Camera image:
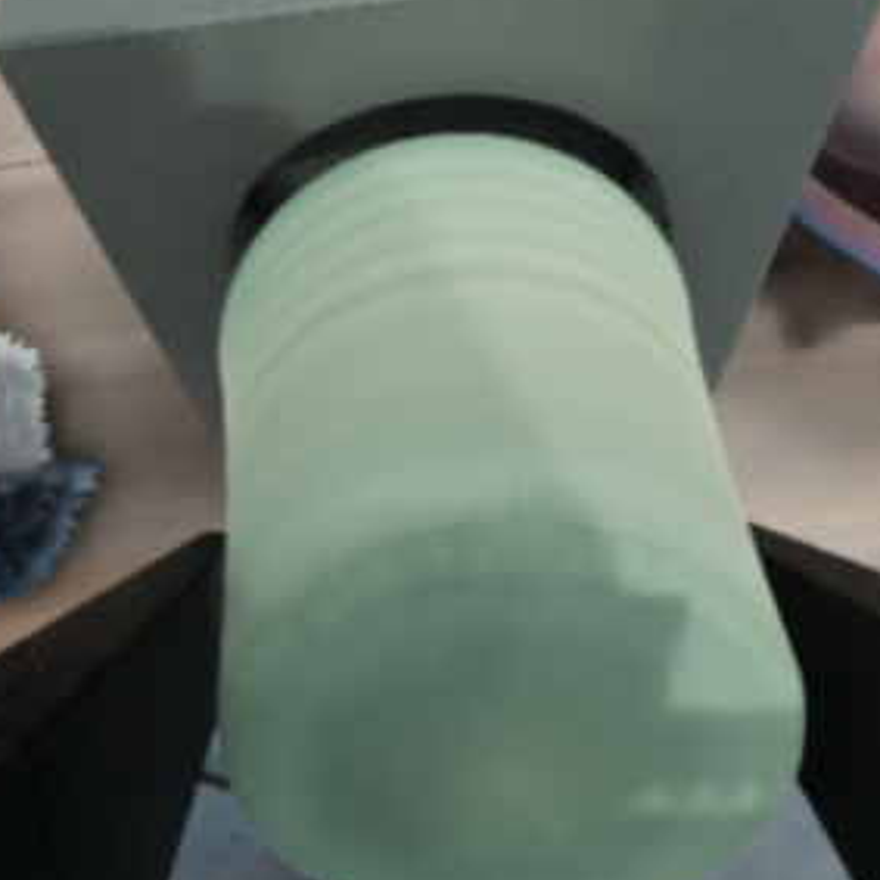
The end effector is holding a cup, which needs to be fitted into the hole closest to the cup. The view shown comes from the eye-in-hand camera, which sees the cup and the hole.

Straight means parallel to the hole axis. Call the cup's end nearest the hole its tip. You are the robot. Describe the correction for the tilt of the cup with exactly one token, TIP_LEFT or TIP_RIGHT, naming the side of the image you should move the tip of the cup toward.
TIP_RIGHT
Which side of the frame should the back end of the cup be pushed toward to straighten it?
Left
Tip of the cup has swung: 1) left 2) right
1
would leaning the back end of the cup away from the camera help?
yes
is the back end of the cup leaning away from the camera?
no
